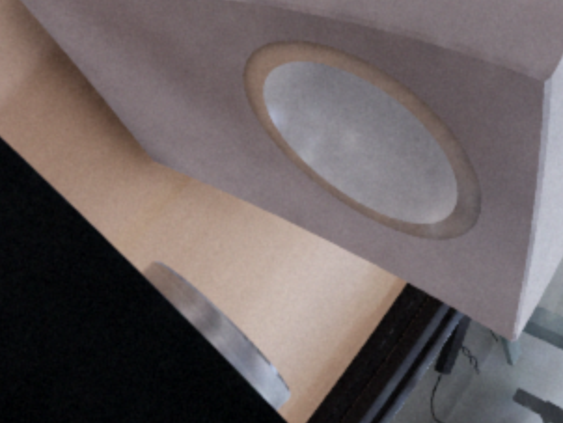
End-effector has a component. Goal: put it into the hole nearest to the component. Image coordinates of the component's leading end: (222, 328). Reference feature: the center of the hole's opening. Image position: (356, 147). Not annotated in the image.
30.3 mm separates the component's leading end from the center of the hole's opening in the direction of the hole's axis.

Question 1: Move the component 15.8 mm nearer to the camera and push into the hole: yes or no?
No. Tilt the component's tail end 7 deg to the right, pivoting on its leading end. Then make that move, and push it straight in.
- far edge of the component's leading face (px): (216, 335)
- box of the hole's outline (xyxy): [263, 61, 457, 223]
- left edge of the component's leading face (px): (153, 261)
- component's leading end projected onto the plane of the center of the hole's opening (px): (330, 183)
